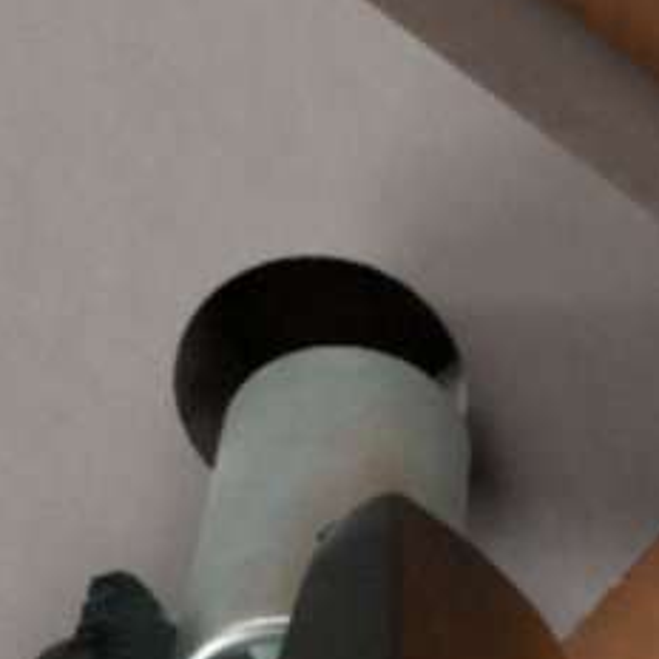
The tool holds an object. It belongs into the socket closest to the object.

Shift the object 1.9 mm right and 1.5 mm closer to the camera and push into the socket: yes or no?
No. That move goes the wrong way. Tilt the object's rear end 10° closer to the camera, pivoting on its leading end. Shift the object 1.9 mm left and 1.5 mm closer to the camera. Then push it straight in.
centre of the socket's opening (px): (319, 389)
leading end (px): (347, 440)
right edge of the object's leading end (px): (469, 464)
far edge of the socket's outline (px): (292, 514)
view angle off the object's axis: 39°
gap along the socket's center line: 1.8 mm
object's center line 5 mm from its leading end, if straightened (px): (337, 489)
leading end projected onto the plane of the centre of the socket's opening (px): (350, 423)
